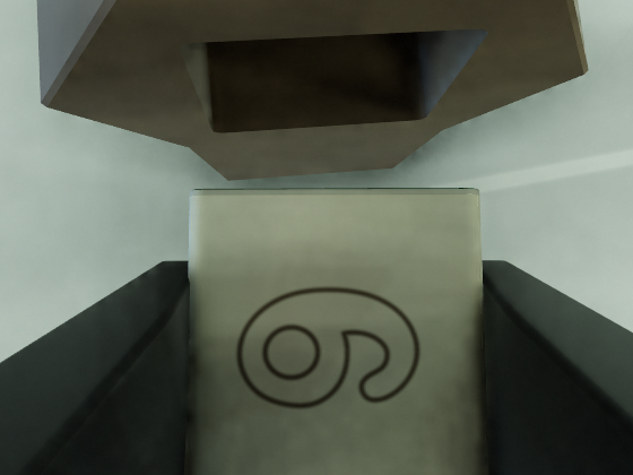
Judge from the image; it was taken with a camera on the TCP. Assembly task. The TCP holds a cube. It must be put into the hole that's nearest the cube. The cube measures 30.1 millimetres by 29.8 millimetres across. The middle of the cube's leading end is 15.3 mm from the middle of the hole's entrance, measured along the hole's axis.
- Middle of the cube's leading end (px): (336, 208)
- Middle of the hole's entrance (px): (328, 90)
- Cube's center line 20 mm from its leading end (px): (337, 373)
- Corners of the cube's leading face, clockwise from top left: (186, 188), (482, 187), (438, 222), (237, 223)
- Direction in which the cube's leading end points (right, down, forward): [-0.01, -0.99, 0.12]
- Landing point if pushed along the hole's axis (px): (325, 90)
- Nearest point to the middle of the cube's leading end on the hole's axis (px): (339, 208)
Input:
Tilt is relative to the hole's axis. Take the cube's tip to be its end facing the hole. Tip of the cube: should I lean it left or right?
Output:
Left.
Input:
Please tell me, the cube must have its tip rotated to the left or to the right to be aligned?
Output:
To the left.
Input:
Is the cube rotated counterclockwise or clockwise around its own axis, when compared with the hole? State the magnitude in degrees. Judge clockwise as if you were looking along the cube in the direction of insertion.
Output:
5° counterclockwise
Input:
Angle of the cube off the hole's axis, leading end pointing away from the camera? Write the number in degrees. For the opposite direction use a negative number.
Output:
0
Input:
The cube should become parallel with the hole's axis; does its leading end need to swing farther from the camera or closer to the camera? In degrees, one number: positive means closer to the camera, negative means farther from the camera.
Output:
0
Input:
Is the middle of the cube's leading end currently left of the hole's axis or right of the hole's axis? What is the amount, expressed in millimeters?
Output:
0.4 mm left
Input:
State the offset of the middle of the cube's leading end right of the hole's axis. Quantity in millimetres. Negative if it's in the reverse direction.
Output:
-0.4
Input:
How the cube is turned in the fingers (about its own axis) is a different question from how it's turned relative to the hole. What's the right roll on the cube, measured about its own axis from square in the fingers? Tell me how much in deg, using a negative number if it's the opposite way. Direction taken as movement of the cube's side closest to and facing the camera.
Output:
-3
